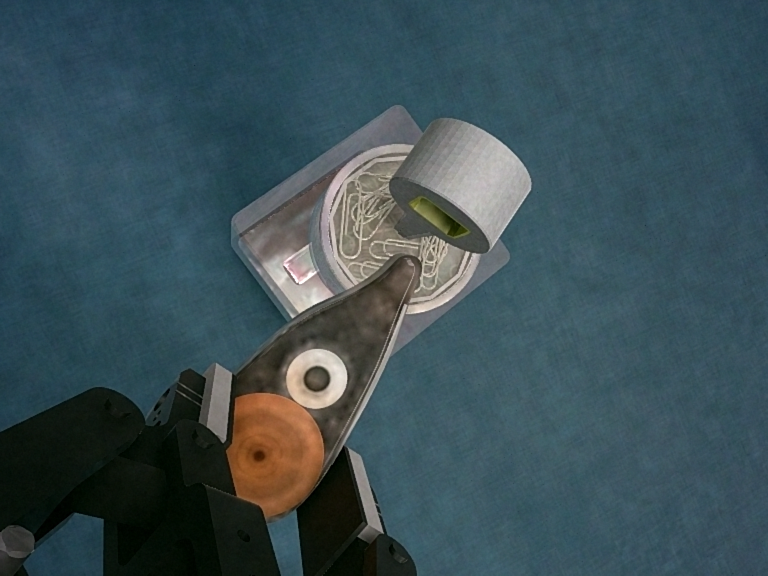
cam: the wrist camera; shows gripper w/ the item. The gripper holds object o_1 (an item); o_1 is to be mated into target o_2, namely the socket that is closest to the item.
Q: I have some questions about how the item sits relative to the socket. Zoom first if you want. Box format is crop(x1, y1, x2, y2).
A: crop(290, 160, 550, 420)
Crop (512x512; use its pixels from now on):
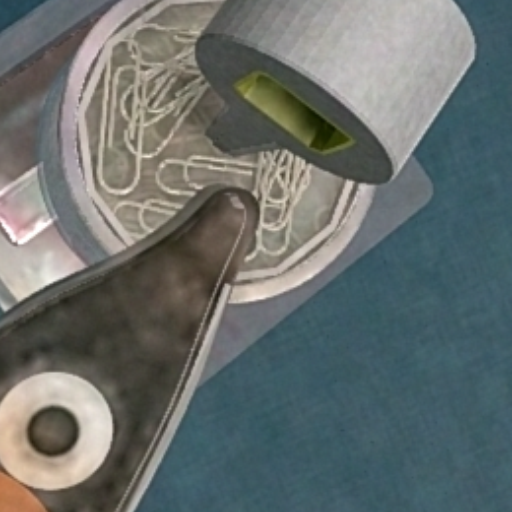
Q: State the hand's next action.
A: Tilt the item's back end 4° right and 8° towards the camera, pivoting on its leading end. Twist it 3° counterclockwise, as seen from its back end. Move the item 2.1 mm away from the camera. Then slide it straight in.
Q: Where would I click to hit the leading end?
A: (244,189)
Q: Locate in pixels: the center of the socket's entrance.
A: (291,114)
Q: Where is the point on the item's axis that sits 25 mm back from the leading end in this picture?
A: (137,325)
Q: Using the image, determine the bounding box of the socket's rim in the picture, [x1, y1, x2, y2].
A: [234, 71, 352, 152]
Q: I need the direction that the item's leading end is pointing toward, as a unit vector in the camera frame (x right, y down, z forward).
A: [0.62, -0.78, 0.03]
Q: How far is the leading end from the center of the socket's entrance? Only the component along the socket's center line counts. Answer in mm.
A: 14.1 mm
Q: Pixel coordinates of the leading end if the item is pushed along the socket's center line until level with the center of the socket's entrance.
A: (297,112)
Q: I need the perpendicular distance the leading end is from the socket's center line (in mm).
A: 2.2
